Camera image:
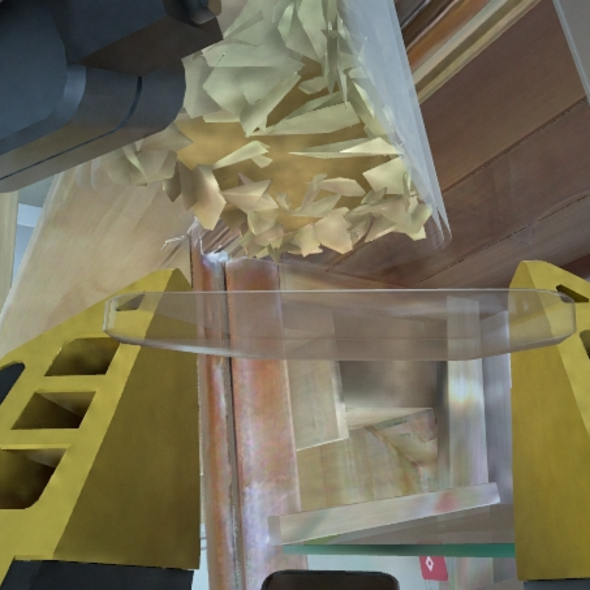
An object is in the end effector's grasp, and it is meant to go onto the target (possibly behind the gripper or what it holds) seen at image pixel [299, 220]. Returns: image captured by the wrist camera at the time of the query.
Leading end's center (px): (348, 324)
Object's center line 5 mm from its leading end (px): (348, 348)
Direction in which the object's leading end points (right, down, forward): [0.01, -0.99, 0.12]
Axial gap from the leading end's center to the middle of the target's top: 33.2 mm
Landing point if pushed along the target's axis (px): (328, 191)
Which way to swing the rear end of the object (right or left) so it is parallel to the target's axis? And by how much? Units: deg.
8° right
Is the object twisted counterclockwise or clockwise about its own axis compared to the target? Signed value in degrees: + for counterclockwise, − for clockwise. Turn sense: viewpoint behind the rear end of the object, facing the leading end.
-17
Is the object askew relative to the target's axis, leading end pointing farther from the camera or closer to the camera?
Closer
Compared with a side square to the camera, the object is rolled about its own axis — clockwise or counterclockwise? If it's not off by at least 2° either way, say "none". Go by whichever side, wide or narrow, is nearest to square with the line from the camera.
Counterclockwise
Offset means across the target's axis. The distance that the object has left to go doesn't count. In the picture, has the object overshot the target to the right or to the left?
It has overshot to the right.
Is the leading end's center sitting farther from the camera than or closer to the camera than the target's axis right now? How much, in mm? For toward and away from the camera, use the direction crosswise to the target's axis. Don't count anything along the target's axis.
11.9 mm closer
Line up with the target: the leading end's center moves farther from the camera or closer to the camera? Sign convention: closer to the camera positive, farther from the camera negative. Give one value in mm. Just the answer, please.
-11.9
